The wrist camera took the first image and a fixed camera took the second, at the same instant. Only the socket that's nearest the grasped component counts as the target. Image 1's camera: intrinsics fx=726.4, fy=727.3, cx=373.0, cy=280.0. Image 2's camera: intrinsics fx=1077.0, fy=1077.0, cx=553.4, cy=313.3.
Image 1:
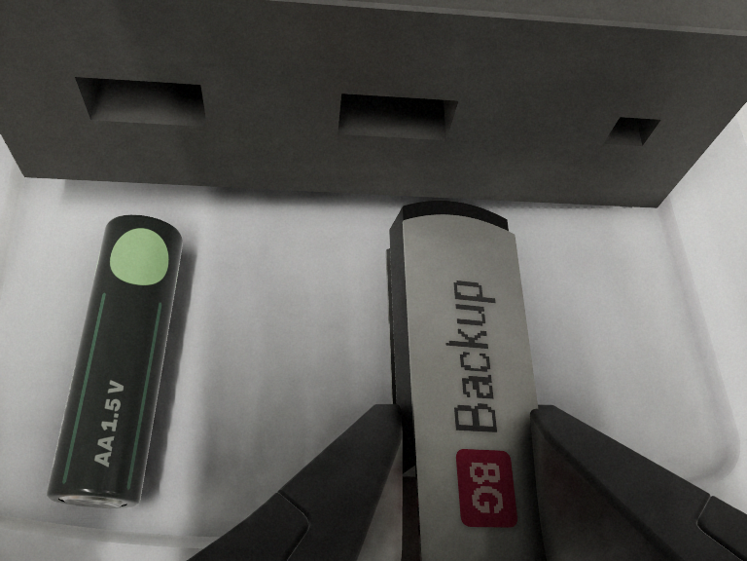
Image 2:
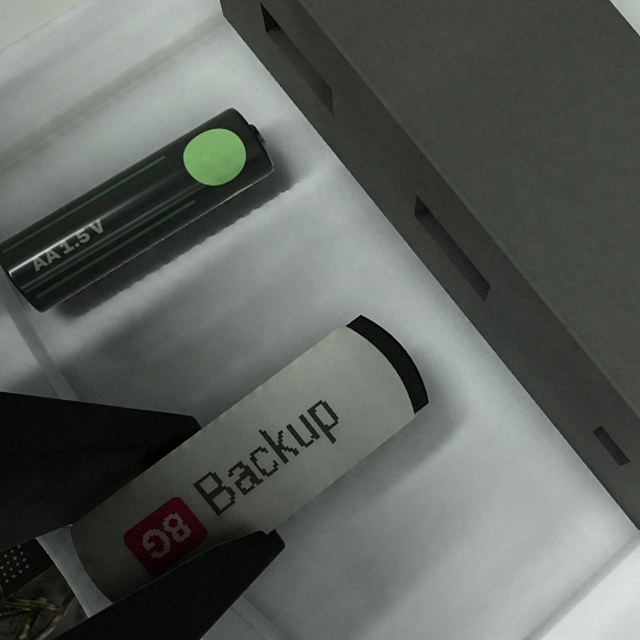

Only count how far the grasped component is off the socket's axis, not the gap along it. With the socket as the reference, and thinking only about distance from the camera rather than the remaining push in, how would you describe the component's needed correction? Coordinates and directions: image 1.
Closer to the camera

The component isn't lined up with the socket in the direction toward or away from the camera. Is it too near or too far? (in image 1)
Too far

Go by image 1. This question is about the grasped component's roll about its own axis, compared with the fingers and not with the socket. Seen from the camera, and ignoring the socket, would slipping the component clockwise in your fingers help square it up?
No

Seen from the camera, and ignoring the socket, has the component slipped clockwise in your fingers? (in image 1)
Yes

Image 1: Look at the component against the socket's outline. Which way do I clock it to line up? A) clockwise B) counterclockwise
B

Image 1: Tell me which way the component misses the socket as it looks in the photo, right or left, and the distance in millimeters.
Right, 8 millimeters
